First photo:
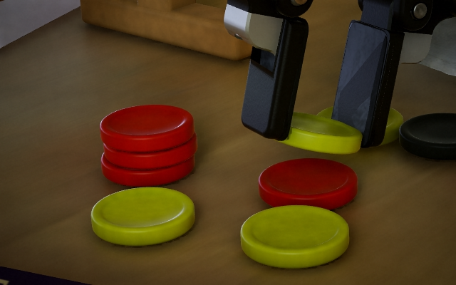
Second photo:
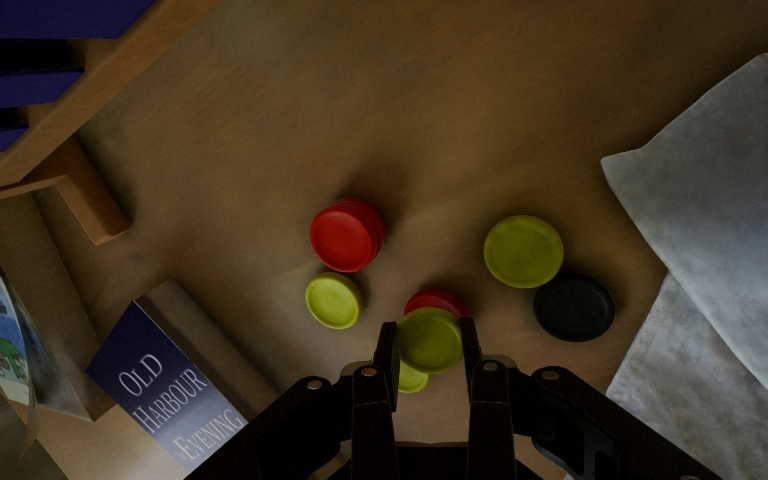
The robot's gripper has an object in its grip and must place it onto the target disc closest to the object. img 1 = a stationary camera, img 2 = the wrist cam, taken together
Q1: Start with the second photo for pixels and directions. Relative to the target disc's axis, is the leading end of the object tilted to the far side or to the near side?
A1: far side
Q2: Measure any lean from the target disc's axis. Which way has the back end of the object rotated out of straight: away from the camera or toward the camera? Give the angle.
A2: Toward the camera, 10°
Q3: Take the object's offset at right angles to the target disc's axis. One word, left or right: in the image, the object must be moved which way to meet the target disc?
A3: left
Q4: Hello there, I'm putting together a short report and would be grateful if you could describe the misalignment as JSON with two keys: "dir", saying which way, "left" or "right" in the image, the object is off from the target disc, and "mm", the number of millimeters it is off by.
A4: {"dir": "right", "mm": 1.0}
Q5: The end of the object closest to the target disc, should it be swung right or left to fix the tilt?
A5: It should be swung right.
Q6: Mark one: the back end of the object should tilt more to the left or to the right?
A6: left
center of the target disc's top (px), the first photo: (307, 176)
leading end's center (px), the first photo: (309, 140)
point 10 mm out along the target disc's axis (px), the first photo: (307, 147)
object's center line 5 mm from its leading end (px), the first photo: (313, 125)
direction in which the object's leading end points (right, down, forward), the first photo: [-0.18, 0.96, 0.22]
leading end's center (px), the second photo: (429, 337)
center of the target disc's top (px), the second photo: (434, 322)
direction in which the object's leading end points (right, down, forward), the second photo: [0.08, -0.32, 0.94]
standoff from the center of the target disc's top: 12.2 mm
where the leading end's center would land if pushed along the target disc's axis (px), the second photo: (436, 323)
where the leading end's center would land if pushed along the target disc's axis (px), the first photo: (310, 176)
